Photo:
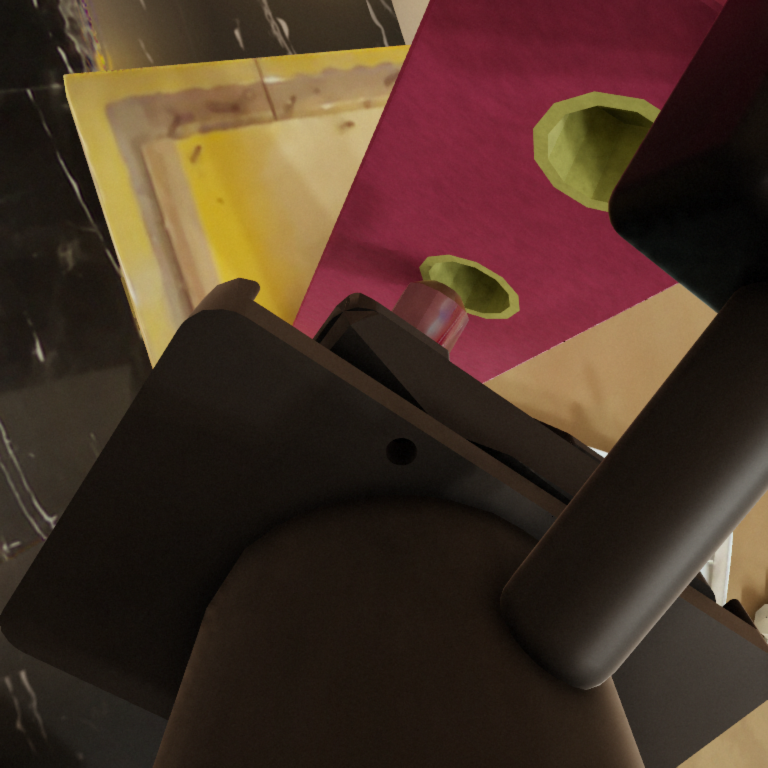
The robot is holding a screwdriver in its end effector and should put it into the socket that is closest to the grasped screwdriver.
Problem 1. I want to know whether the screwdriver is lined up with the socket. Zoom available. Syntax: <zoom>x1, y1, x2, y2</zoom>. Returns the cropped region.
<zoom>300, 160, 520, 380</zoom>
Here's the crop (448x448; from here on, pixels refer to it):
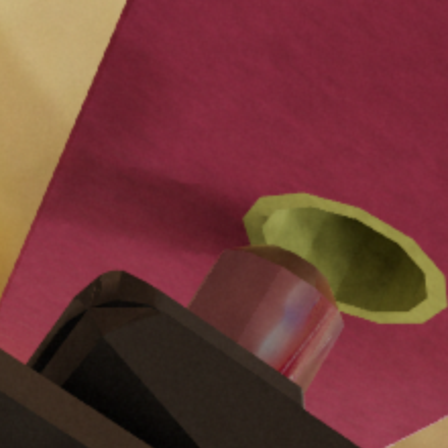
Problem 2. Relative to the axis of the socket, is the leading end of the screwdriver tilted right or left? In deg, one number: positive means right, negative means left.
5
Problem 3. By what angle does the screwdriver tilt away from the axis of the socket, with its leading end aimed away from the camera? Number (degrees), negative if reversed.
-8
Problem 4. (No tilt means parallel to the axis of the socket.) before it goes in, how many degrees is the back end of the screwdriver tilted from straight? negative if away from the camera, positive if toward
-8°
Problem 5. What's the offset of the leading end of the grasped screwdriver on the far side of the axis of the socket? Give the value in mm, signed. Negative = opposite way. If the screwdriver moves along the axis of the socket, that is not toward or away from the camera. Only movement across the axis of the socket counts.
0
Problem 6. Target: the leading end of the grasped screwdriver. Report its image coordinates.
[294, 267]
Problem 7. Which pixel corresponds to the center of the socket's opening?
[343, 262]
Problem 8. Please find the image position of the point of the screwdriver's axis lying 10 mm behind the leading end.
[259, 325]
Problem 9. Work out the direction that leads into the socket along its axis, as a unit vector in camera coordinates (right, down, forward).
[0.43, -0.86, 0.29]
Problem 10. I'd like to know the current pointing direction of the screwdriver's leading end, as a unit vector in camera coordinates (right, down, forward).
[0.51, -0.85, 0.15]
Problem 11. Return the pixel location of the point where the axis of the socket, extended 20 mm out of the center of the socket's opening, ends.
[287, 377]
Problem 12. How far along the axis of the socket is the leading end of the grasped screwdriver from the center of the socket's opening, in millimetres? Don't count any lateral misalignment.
4 mm
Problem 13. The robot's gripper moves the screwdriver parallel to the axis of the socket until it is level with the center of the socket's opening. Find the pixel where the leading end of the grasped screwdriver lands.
[306, 242]
